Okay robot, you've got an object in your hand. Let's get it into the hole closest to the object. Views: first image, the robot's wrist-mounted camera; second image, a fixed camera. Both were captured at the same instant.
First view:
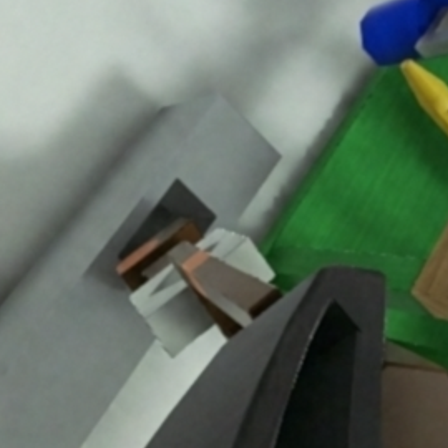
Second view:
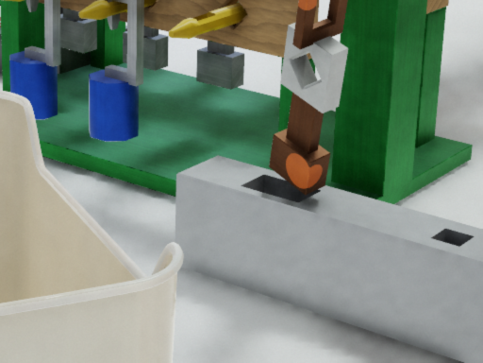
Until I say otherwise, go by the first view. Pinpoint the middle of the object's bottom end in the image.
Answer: (159, 258)
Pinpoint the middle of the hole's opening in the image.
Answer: (168, 235)
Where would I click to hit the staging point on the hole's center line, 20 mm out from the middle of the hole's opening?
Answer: (206, 239)
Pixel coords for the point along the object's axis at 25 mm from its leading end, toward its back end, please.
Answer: (176, 271)
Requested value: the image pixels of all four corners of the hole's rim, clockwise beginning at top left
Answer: (177, 177), (217, 216), (160, 297), (116, 256)
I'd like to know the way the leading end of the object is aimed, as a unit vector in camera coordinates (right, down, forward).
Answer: [-0.15, 0.15, 0.98]
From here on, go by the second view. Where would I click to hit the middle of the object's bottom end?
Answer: (296, 176)
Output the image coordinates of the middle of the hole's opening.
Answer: (280, 188)
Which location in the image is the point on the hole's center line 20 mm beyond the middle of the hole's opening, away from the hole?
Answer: (283, 136)
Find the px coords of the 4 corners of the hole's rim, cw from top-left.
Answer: (240, 185), (264, 174), (321, 190), (298, 202)
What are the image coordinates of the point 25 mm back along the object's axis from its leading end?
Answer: (305, 120)
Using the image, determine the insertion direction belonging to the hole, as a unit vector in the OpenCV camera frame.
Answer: [-0.04, 0.93, 0.36]
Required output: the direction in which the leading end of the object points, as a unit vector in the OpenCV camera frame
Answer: [-0.10, 0.78, 0.62]
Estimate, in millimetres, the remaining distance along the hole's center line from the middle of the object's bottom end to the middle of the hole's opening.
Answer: 6.8 mm
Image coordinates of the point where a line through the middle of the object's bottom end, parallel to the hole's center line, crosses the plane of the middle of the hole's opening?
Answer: (295, 193)
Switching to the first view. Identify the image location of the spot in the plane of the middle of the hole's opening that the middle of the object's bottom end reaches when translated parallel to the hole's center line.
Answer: (148, 256)
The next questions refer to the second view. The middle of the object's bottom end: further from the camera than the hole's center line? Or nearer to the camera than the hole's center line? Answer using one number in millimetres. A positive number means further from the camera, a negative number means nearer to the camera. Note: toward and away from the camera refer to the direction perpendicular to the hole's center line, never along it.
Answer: -5.0
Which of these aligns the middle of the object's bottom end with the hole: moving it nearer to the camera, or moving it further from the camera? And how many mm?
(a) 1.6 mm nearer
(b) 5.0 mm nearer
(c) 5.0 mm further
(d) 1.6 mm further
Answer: c
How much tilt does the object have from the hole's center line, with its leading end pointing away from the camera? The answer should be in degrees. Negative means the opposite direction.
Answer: +17
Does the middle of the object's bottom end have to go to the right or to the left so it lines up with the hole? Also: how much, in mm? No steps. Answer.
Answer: 5.6 mm left
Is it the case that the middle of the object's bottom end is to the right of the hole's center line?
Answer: yes
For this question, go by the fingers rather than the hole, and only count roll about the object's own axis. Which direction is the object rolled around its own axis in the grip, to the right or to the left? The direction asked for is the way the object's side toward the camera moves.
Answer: left
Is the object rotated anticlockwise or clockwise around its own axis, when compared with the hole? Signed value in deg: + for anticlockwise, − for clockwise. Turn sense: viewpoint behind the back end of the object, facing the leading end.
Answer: -13
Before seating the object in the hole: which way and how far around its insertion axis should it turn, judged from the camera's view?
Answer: counterclockwise 13°
